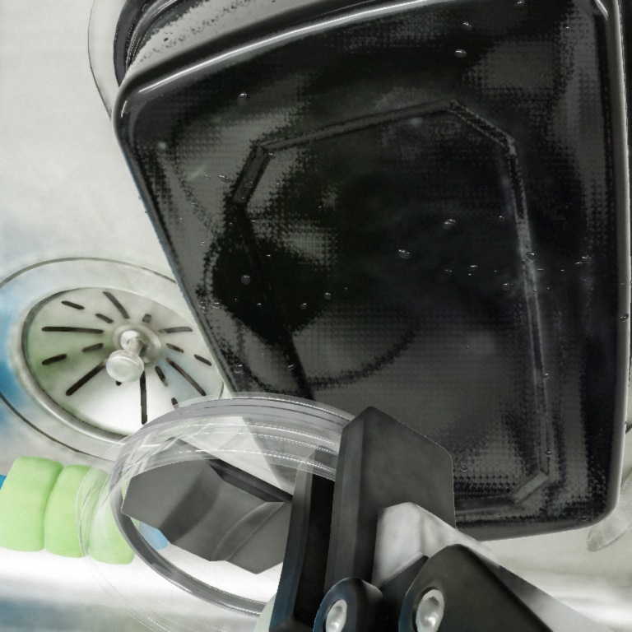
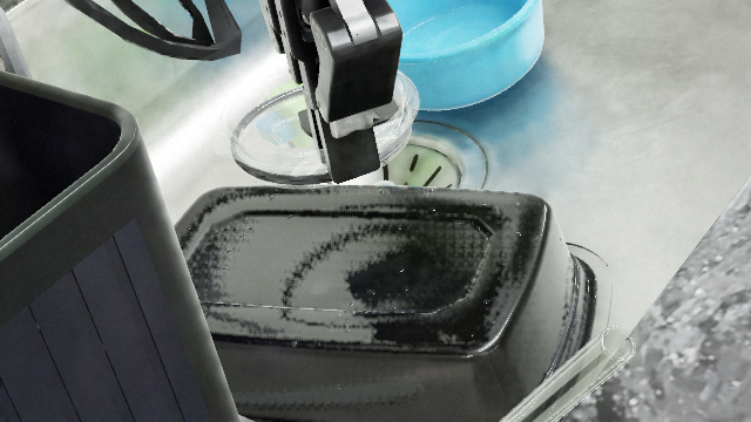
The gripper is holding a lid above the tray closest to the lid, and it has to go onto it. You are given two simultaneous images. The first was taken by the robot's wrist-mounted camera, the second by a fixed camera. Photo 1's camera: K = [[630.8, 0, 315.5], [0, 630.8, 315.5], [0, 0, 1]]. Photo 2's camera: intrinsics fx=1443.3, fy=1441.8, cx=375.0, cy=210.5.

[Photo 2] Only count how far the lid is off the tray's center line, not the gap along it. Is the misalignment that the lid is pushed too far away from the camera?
Yes

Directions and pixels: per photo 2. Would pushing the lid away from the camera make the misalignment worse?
Yes

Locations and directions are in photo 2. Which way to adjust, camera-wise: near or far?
Near.

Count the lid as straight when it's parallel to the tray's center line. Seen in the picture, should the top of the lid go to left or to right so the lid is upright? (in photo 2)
left

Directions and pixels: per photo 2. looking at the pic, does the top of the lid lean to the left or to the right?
right

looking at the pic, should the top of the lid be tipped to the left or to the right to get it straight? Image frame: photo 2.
left

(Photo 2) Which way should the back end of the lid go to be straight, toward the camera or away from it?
Toward the camera, by 2°.

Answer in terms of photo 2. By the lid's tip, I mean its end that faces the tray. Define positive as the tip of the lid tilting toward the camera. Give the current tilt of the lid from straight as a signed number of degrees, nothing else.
2

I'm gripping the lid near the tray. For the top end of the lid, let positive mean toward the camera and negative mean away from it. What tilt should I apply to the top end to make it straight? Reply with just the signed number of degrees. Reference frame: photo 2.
2

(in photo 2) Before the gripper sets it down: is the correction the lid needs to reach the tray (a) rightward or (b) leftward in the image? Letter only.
b

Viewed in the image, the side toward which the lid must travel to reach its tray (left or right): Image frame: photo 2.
Left

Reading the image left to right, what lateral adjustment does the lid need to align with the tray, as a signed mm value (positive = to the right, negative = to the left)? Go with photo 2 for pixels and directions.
-11.1 mm
